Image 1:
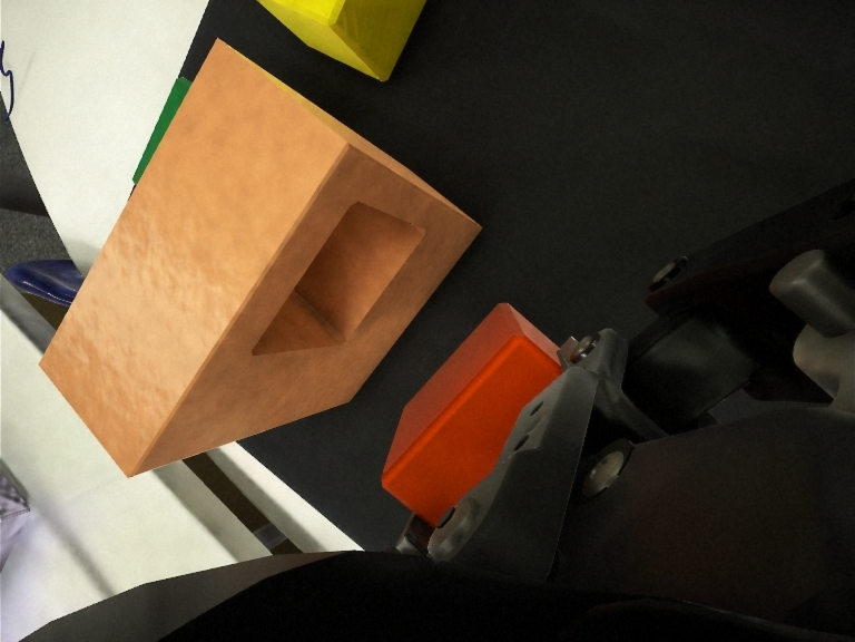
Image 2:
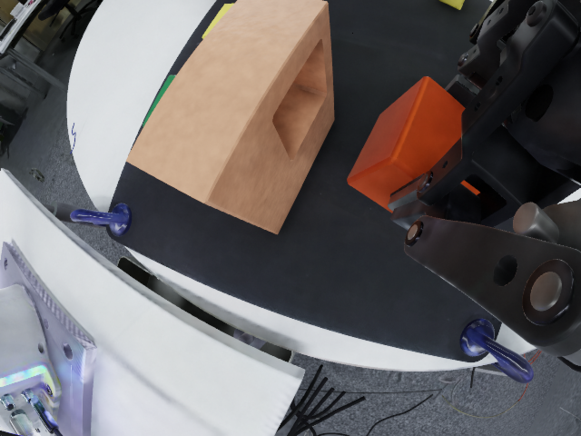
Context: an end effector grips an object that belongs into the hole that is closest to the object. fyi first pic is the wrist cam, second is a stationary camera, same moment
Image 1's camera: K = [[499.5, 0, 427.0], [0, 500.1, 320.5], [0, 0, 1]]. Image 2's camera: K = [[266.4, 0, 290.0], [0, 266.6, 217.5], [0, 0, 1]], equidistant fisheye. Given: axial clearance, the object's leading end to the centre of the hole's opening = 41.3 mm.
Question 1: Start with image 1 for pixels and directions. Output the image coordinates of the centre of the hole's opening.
(348, 286)
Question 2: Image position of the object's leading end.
(447, 378)
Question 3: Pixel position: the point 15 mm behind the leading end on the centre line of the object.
(488, 413)
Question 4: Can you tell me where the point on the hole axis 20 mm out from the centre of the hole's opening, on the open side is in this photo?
(395, 329)
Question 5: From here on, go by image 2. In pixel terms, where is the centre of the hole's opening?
(305, 103)
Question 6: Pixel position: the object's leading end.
(383, 130)
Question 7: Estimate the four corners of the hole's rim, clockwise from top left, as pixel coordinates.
(321, 36), (327, 94), (291, 162), (271, 119)
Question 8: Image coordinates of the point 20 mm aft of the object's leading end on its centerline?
(415, 154)
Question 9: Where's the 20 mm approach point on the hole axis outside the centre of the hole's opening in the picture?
(342, 116)
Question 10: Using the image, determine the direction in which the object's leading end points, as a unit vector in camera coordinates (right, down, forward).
[-0.86, -0.50, -0.11]
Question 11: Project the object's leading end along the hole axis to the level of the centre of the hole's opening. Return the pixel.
(305, 100)
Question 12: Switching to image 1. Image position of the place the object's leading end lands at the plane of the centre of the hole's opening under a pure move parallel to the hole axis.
(345, 284)
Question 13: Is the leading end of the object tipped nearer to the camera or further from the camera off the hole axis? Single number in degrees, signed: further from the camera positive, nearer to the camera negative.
-18.8
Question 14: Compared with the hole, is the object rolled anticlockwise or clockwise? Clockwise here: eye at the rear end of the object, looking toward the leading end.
Clockwise
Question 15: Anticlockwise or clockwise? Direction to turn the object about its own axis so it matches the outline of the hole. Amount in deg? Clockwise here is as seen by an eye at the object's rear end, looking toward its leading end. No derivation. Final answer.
Anticlockwise, 3.1 degrees
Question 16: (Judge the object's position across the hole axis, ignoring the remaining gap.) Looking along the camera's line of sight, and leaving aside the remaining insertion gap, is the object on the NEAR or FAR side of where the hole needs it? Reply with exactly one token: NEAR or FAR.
NEAR
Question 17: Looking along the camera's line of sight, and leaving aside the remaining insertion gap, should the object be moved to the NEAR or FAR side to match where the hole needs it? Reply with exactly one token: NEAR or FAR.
FAR
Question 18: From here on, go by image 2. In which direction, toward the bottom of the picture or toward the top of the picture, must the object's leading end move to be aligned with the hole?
Down
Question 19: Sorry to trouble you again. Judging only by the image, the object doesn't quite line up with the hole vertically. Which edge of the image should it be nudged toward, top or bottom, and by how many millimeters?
Bottom, 1 mm
